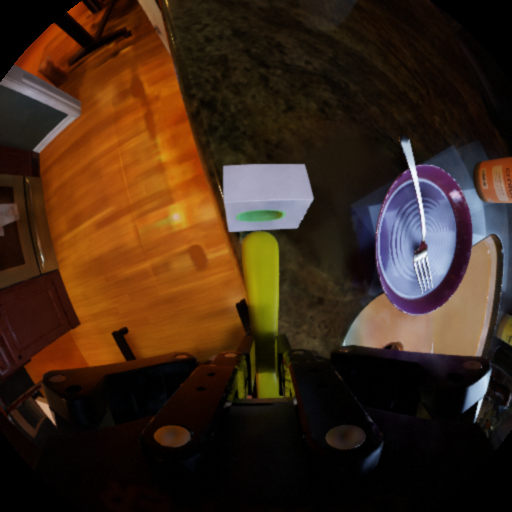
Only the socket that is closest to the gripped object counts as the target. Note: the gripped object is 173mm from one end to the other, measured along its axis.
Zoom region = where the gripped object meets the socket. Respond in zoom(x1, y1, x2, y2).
zoom(140, 180, 310, 350)
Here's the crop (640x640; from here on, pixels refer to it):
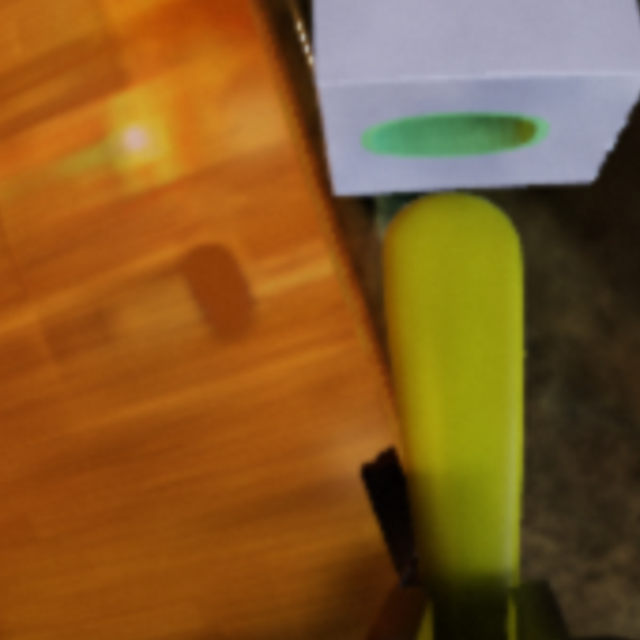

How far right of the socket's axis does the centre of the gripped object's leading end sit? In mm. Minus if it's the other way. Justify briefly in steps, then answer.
Leading end at x=448, y=193, socket at x=456, y=135
Gap along the axis ≈ 10.9 mm
Pushed straight in, it lands at x=442, y=136
Its miss has a component of 13.6 px left
Scale that way ≈ 5.7 px/mm
Offset = 13.6 / 5.7 = 2.4 mm
Answer: -2.4

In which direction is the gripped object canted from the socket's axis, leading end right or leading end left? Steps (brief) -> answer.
Leading end at x=448, y=193
50 mm back along its center line: x=463, y=492
If it were straight, that would be at x=477, y=491
The difference has a component of 14.2 px left
At about 6.44 px/mm, that's 14.2 / 6.44 = 2.2 mm
Its rear end leans asin(2.2 / 50) = 3° that way, so its leading end points right
Answer: right

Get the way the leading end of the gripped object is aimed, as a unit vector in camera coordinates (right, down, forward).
[-0.04, -0.96, 0.29]
